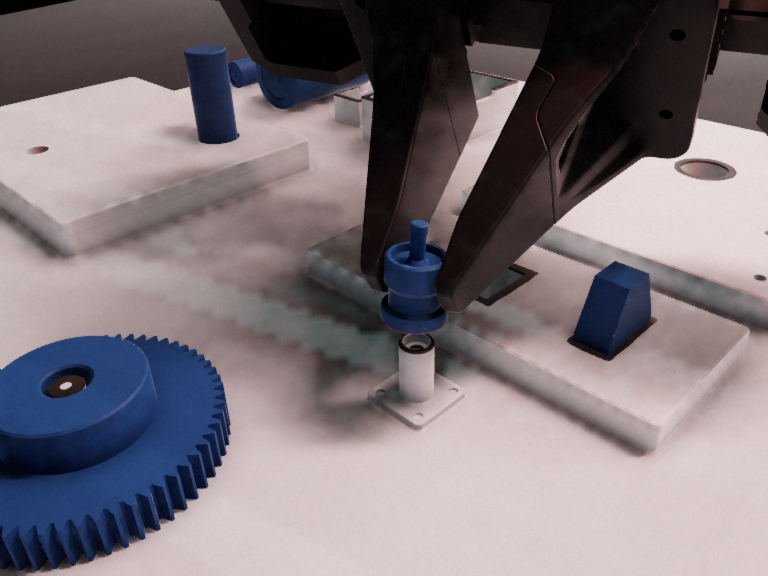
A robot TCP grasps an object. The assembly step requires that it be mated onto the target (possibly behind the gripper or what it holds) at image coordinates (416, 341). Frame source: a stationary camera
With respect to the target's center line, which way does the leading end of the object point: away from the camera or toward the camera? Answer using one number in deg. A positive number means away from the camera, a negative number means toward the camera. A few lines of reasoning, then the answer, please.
If it were straight, the object would be seen about 56° from end-on
It's seen about 59° from end-on
Its rear end leans 59 - 56 = 3° away from the camera, so its leading end points toward the camera
Answer: -3
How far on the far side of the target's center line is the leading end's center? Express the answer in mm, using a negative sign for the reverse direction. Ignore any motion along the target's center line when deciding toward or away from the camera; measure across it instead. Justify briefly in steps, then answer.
Leading end at [413, 317], target at [416, 341]
Gap along the axis ≈ 11.5 mm
Pushed straight on, it lands at [413, 360]
Its miss has a component of 18.7 px toward the camera
Scale that way ≈ 2.66 px/mm
Offset = 18.7 / 2.66 = 7.0 mm
Answer: -7.0
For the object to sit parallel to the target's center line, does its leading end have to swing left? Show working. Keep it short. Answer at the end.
Leading end at [413, 317]
20 mm back along its center line: [418, 231]
If it were straight, that would be at [413, 233]
The difference has a component of 5.6 px right
At about 5.03 px/mm, that's 5.6 / 5.03 = 1.1 mm
Its rear end leans asin(1.1 / 20) = 3° that way, so its leading end points left
Answer: No
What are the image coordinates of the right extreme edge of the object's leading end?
[447, 318]
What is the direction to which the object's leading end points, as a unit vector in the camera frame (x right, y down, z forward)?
[-0.03, 0.87, 0.49]
